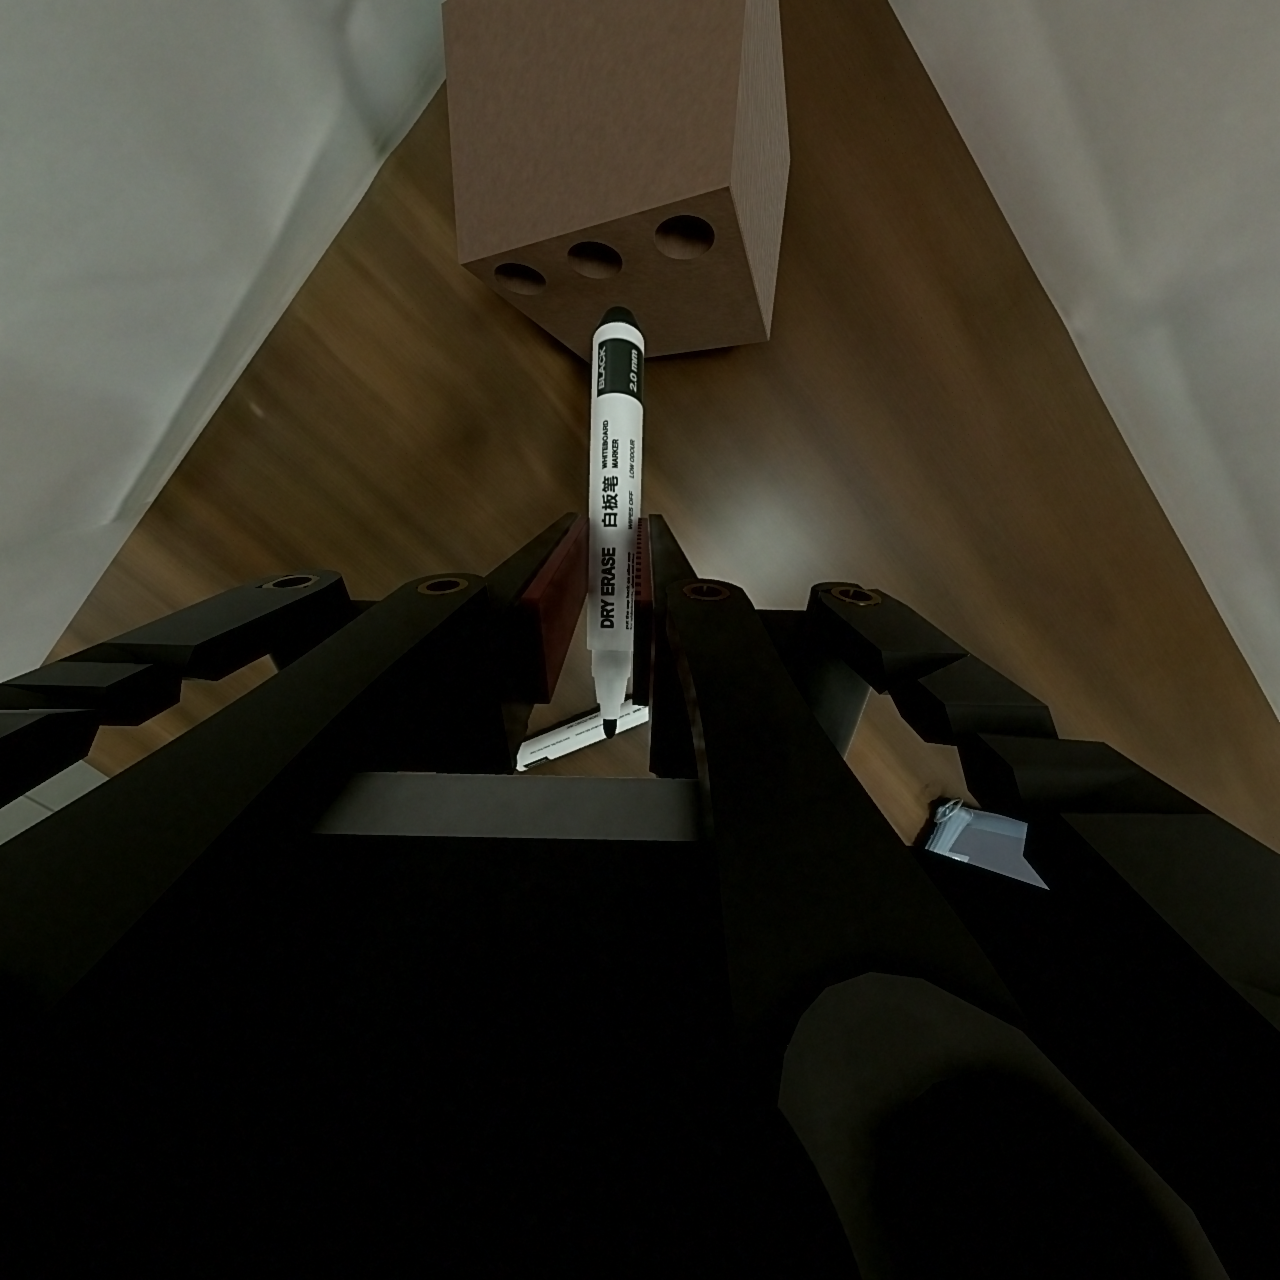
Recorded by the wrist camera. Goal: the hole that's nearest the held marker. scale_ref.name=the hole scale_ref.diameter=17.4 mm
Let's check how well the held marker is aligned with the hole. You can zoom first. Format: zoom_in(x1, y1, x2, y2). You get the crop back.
zoom_in(420, 190, 820, 590)
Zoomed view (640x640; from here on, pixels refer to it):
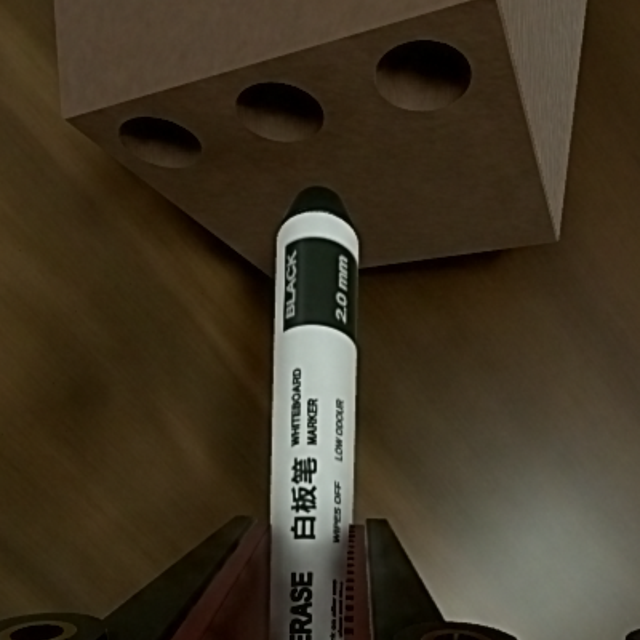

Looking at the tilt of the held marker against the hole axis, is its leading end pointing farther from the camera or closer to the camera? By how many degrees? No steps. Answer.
farther, 16°

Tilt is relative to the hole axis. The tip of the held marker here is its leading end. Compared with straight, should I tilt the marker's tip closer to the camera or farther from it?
Closer to the camera.

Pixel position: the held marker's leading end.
(318, 206)

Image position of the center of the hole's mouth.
(280, 114)

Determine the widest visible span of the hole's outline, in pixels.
90 px

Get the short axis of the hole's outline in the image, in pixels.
57 px

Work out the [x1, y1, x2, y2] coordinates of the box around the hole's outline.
[235, 82, 323, 141]

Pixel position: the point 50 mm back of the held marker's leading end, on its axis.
(313, 450)

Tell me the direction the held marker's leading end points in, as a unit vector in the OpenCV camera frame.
[0.02, -1.00, 0.00]

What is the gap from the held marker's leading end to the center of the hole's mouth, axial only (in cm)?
1.5 cm

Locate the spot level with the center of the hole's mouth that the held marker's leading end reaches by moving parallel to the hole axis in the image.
(321, 117)
